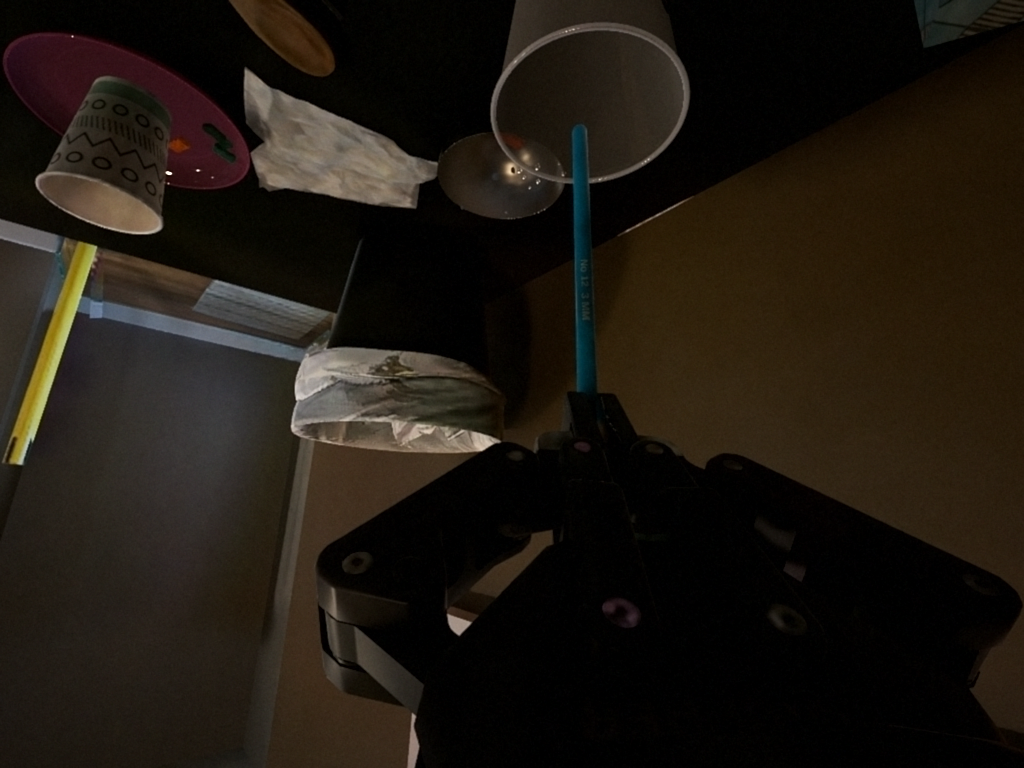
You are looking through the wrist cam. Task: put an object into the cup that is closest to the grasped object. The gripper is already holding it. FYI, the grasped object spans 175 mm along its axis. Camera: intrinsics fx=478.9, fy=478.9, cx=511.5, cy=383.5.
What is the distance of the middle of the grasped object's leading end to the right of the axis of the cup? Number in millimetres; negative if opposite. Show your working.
Leading end at (579, 130), cup at (587, 120)
Gap along the axis ≈ 5.8 mm
Pushed straight in, it lands at (579, 120)
Its miss has a component of 7.6 px left
Scale that way ≈ 2.0 px/mm
Offset = 7.6 / 2.0 = 3.8 mm
Final answer: -3.8
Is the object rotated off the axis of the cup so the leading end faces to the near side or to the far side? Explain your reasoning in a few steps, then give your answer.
Leading end at (579, 130)
50 mm back along its center line: (581, 200)
If it were straight, that would be at (578, 217)
The difference has a component of 13.8 px to the near side
At about 1.31 px/mm, that's 13.8 / 1.31 = 10.5 mm
Its rear end leans asin(10.5 / 50) = 12° that way, so its leading end points to the far side
Final answer: far side
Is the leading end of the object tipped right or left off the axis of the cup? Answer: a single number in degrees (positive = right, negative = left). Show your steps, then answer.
Leading end at (579, 130)
50 mm back along its center line: (581, 200)
If it were straight, that would be at (578, 217)
The difference has a component of 2.8 px right
At about 2.16 px/mm, that's 2.8 / 2.16 = 1.3 mm
Its rear end leans asin(1.3 / 50) = 1° that way, so its leading end points left
Final answer: -1
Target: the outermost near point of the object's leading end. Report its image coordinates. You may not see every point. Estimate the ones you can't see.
(579, 123)
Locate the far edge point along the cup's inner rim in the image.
(586, 181)
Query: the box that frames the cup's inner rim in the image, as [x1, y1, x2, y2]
[495, 31, 684, 181]
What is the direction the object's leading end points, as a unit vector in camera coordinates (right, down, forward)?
[0.05, -0.89, 0.46]
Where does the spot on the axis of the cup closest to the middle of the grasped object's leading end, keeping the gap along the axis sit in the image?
(587, 129)
